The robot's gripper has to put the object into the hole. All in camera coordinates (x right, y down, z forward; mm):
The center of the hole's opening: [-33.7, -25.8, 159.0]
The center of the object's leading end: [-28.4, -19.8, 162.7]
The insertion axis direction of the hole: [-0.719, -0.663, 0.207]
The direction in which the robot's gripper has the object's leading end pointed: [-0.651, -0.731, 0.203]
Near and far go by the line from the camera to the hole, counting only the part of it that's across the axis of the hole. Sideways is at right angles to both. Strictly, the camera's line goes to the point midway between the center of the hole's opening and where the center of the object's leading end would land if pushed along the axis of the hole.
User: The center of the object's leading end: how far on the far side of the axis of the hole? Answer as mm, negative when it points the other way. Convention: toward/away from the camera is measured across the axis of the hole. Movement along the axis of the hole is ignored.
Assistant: 5

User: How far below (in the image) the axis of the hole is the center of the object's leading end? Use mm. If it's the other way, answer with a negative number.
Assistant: 1

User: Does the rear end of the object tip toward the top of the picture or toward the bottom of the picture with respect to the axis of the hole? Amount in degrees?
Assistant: 5° down
